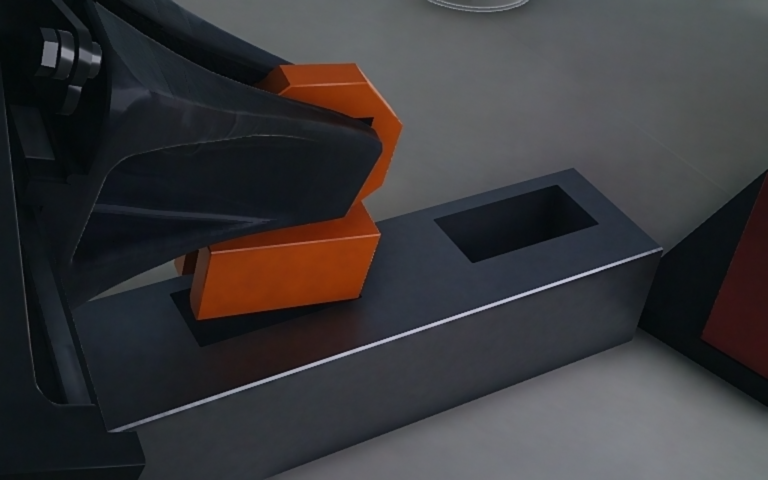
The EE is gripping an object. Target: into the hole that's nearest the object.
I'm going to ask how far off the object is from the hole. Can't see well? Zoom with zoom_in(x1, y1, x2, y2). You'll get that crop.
zoom_in(30, 0, 470, 440)
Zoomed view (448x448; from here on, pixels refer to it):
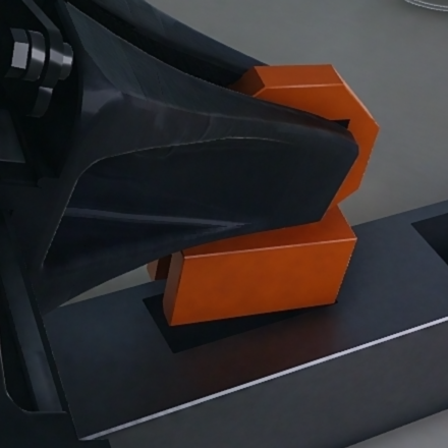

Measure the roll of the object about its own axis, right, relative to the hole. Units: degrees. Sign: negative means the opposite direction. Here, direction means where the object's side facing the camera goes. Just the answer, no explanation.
-5

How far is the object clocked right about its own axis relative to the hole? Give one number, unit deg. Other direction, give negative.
-5

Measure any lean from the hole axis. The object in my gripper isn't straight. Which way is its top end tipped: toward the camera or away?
Toward the camera.

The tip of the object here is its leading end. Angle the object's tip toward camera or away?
toward

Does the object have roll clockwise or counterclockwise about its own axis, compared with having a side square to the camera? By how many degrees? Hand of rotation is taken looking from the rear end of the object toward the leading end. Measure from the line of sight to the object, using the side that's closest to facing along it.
counterclockwise, 30°

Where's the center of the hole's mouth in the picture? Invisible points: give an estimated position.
[241, 301]

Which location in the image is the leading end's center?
[241, 286]

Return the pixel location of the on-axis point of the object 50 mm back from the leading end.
[289, 112]

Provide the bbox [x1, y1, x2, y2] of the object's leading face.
[145, 250, 334, 327]

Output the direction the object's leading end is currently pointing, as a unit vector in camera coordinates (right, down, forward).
[-0.26, 0.72, 0.65]

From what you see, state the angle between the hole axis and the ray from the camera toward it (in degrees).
47°

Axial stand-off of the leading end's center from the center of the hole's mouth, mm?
4.6 mm

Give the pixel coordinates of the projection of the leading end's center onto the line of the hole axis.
[241, 286]

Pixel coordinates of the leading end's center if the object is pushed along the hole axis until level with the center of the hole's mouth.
[241, 301]
